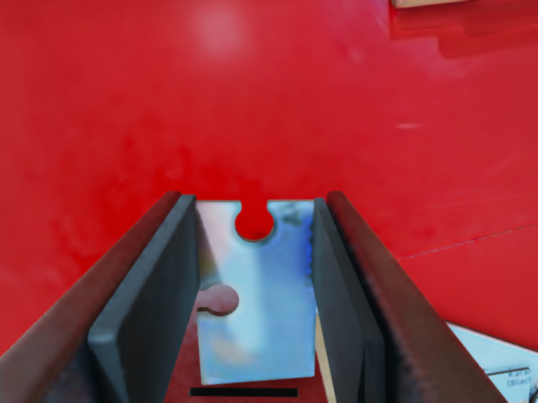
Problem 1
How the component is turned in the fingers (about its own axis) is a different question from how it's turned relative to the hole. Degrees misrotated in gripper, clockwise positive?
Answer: -3°
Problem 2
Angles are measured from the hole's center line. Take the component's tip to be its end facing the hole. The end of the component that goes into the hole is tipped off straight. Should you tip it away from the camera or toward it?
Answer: toward
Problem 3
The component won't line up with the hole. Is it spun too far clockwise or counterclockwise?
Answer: It's spun 3° too far counterclockwise.
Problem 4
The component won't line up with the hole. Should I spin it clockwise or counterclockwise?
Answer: Spin it 3° clockwise.
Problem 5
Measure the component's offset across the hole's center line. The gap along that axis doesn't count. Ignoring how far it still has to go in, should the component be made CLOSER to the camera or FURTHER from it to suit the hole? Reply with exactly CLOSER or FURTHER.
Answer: FURTHER
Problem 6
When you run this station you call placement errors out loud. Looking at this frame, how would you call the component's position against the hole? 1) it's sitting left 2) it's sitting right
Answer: 2
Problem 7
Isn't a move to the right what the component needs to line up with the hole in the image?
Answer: No
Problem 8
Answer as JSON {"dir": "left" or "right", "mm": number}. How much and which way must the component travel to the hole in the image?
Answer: {"dir": "left", "mm": 4}
